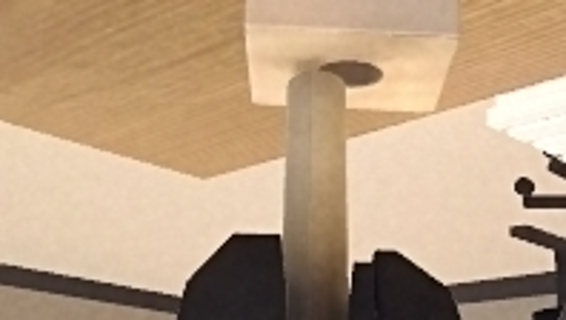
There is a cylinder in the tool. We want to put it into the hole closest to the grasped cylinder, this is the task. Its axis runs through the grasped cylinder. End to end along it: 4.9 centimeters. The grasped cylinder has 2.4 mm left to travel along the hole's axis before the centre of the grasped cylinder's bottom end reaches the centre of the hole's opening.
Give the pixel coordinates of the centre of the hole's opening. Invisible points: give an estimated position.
(349, 75)
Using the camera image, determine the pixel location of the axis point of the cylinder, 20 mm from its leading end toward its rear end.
(315, 207)
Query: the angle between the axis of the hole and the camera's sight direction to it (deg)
67
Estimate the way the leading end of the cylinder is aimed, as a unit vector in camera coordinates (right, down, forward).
[0.00, -0.85, 0.53]
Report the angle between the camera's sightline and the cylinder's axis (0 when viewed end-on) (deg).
55
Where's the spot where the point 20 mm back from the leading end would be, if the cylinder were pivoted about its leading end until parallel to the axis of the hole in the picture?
(310, 218)
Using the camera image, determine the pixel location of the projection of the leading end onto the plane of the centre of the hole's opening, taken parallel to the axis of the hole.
(316, 72)
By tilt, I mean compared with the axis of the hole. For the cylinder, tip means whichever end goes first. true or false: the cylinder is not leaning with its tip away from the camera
false
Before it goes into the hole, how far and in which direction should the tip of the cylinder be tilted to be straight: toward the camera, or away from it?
12° toward the camera
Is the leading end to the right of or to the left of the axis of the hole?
left
